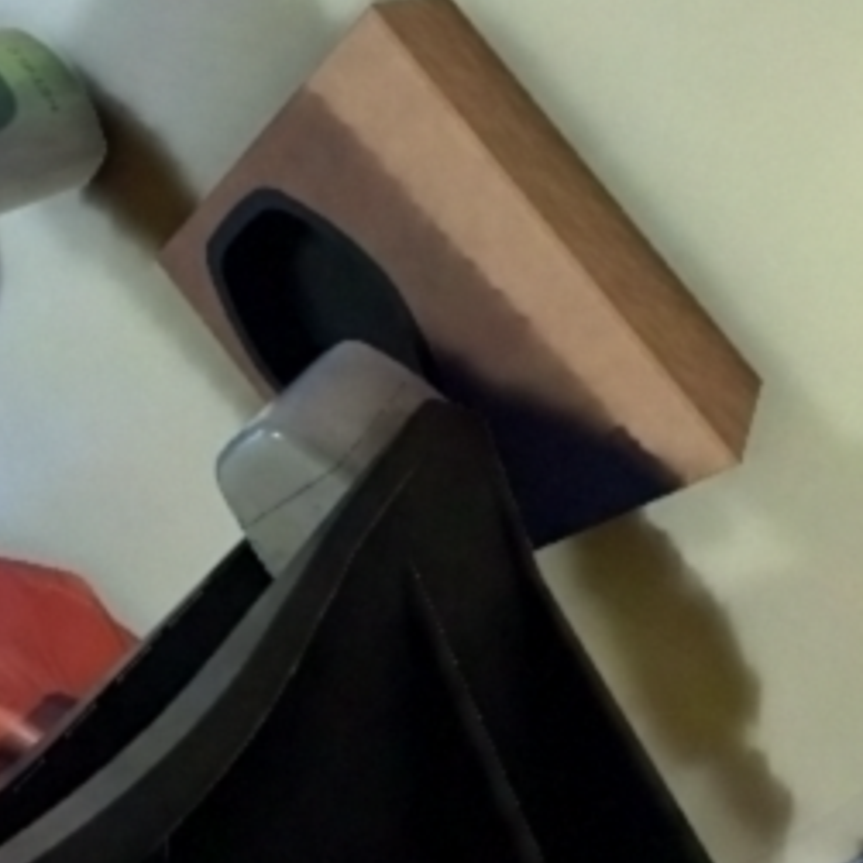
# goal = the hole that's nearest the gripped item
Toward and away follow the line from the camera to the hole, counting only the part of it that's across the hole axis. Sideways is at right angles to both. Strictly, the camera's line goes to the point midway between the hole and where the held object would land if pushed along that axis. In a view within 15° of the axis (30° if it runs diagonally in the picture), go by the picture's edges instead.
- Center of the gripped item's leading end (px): (405, 456)
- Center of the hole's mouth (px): (320, 331)
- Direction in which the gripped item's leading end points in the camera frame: [0.46, -0.39, 0.79]
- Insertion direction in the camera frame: [0.52, -0.35, 0.78]
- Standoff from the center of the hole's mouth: 11.7 mm
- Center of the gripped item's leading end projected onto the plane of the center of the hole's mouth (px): (434, 424)
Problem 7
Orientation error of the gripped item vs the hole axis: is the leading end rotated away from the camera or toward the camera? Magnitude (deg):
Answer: Away, 0.5°
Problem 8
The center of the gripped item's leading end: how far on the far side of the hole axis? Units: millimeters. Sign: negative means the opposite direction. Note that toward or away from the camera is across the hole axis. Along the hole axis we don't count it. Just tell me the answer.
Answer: -5.9
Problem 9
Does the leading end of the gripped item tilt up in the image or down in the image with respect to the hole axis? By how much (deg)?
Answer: Up, 4.3°
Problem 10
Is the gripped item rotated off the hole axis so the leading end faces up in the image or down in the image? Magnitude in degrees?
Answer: Up, 4.3°
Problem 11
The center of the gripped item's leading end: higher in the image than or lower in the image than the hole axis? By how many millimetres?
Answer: Lower, 27.1 mm
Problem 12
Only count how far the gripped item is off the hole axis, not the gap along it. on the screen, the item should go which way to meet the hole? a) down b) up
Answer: b
